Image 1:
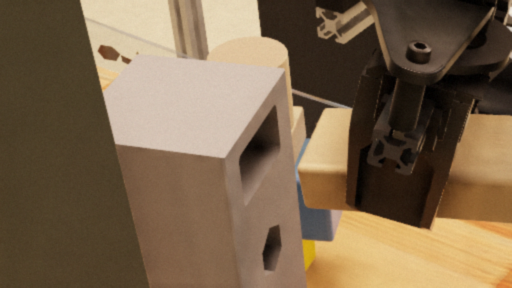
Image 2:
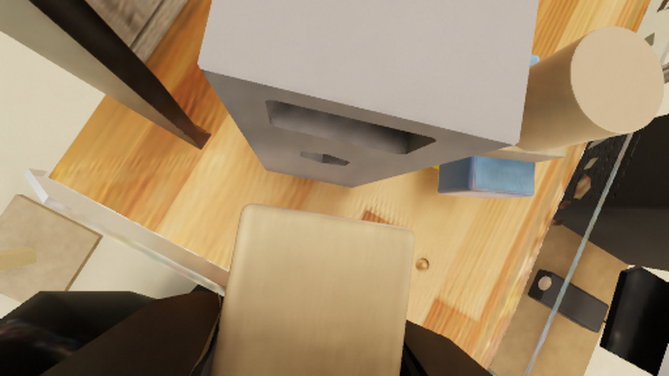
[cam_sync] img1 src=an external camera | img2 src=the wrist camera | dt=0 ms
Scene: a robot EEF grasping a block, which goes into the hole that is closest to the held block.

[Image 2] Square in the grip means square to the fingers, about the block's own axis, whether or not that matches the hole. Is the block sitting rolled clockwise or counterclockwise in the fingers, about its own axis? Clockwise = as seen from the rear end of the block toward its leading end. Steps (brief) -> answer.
Across its leading end, its midline runs from (250, 203) to (405, 228)
Square in the fingers, that would run from (249, 203) to (402, 228)
So it's rolled about 6° counterclockwise
Answer: counterclockwise
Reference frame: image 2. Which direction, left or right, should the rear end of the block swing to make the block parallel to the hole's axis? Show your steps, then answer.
Leading end at (328, 216)
20 mm back along its center line: (311, 328)
If it were straight, that would be at (308, 326)
The difference has a component of 3.7 px right
At about 5.63 px/mm, that's 3.7 / 5.63 = 0.7 mm
Its rear end leans asin(0.7 / 20) = 2° that way, so its leading end points left
Answer: left
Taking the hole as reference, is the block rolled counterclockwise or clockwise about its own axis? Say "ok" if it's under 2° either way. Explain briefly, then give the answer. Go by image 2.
Across its leading end, its midline runs from (250, 203) to (405, 228)
Matched to the hole, that would run from (249, 203) to (402, 228)
So it's rolled about 5° counterclockwise
Answer: counterclockwise
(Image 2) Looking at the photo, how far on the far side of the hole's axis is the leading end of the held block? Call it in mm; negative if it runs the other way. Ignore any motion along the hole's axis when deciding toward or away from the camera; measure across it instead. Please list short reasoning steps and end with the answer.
Image 2: leading end at (328, 216), hole at (346, 131)
Image 1: leading end at (313, 156), hole at (260, 154)
Let g be the gap along the axis, d the offset away from image 2's camera, and s the offset to the right in image 2
s ≈ -0.2 mm
In image 2 it looks 15.7 mm out along the axis: 0.96 g + 0.27 d = 15.7
In image 1 it looks -1.3 mm across the axis (down is positive): 0.72 d - 0.7 s = -1.3
Solving: g = 16.9 mm, d = -2.0 mm
Answer: -2.0
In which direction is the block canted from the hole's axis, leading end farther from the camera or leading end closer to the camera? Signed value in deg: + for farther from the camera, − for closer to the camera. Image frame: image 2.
3
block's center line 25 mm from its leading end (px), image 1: (398, 162)
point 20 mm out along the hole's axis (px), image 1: (325, 162)
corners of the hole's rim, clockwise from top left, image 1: (275, 102), (281, 150), (245, 208), (238, 158)
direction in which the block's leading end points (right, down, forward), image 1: [-0.93, -0.06, 0.36]
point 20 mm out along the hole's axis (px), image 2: (327, 233)
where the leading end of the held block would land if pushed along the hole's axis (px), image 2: (345, 128)
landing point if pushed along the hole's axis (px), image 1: (259, 149)
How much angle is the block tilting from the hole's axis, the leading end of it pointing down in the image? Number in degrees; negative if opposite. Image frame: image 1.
3
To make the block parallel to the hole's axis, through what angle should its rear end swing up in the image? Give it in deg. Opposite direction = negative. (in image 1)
-3
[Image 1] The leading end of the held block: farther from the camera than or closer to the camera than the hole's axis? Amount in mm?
1.5 mm closer
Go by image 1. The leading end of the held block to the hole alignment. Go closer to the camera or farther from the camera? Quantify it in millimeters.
1.5 mm farther
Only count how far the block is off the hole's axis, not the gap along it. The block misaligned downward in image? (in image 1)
No
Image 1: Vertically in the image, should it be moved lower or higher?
Lower
